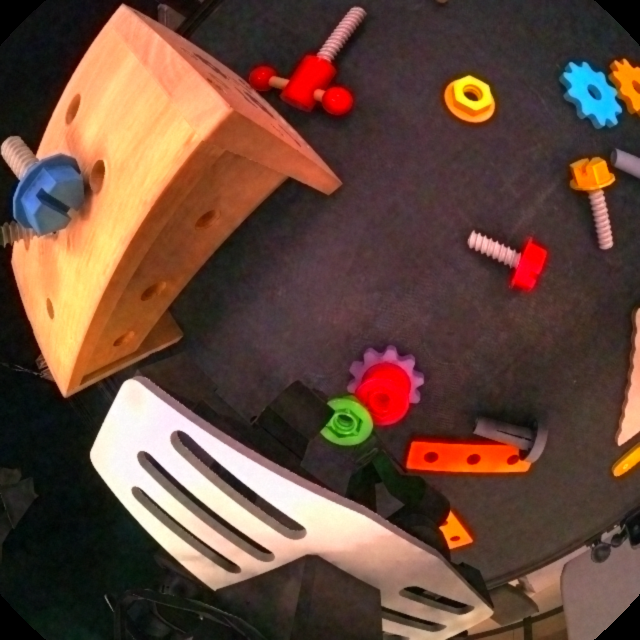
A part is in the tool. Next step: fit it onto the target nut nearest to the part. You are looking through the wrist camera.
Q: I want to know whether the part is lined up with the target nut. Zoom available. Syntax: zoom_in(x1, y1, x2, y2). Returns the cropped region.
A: zoom_in(250, 300, 450, 500)
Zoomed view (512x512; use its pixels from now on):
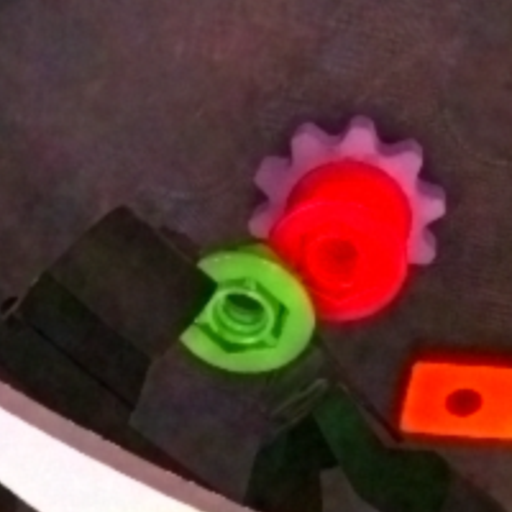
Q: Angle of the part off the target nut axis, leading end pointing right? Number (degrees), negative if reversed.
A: -2.3
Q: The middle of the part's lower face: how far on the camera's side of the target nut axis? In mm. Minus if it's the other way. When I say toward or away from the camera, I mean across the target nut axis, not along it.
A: -12.4
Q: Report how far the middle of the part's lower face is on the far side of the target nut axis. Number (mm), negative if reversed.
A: 12.4
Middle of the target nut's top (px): x=334, y=263
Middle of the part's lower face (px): x=249, y=288
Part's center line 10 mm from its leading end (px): x=241, y=310
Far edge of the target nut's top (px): x=314, y=319
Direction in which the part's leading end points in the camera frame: [0.26, -0.26, 0.93]
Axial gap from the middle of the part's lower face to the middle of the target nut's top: 2.5 mm
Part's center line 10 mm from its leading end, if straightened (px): x=239, y=310
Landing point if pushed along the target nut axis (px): x=251, y=282
